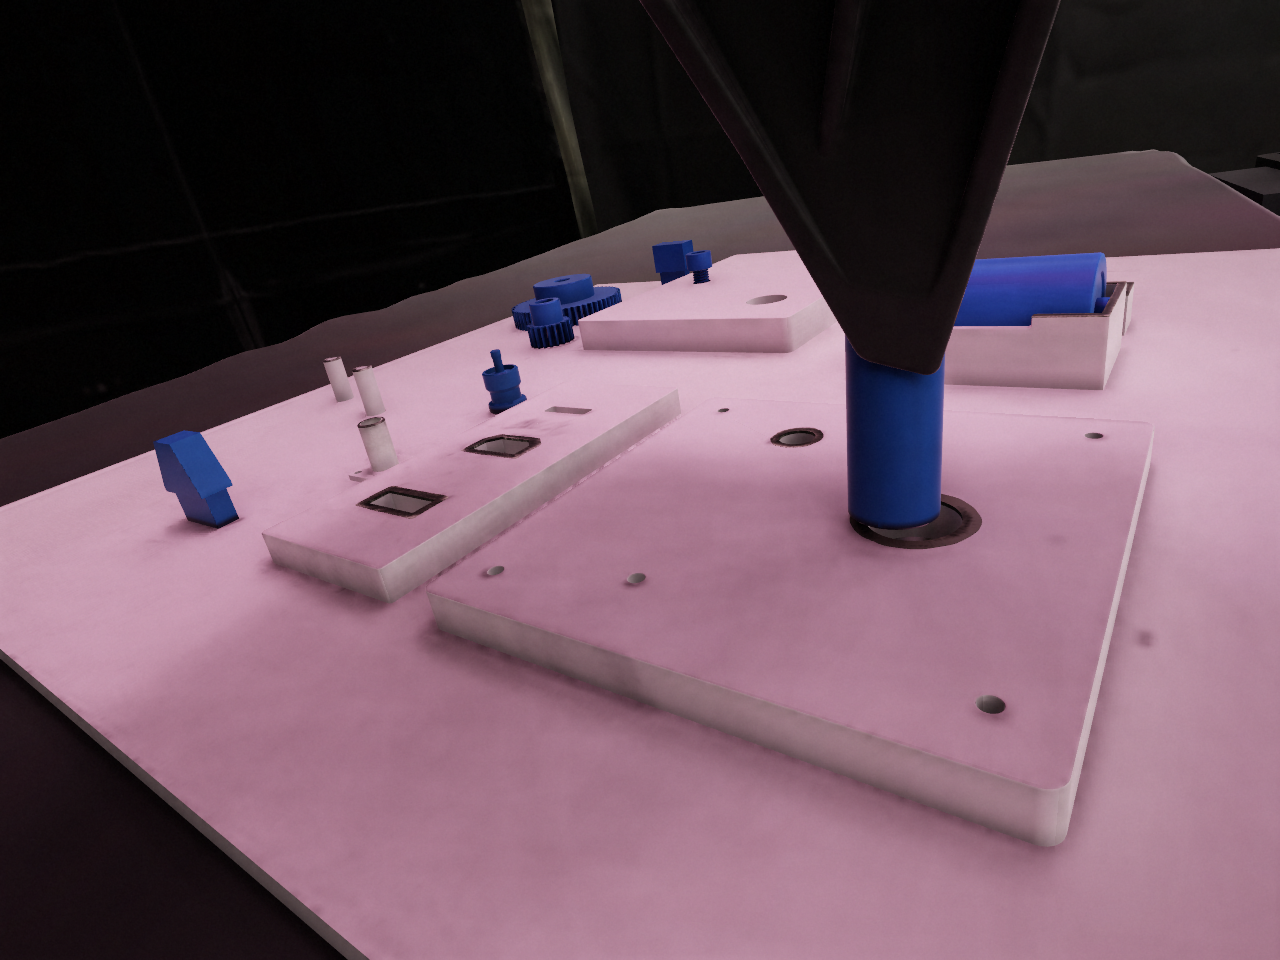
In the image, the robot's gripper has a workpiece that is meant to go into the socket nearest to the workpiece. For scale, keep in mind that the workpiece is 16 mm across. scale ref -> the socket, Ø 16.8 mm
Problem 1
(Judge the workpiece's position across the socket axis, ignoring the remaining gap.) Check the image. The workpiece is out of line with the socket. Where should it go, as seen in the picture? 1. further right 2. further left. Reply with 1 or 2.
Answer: 1
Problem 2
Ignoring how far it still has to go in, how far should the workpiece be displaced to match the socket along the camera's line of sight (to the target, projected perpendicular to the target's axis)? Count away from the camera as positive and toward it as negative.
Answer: +2 mm
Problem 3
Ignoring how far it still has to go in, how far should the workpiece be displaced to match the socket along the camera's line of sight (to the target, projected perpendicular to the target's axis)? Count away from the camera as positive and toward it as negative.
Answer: +2 mm
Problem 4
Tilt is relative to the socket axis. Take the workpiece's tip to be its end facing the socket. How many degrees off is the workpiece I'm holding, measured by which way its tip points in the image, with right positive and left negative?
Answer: -2°
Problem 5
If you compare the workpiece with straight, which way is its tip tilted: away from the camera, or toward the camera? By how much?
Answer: Toward the camera, 4 degrees
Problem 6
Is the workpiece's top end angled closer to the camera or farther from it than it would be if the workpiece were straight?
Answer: It's angled farther from the camera.
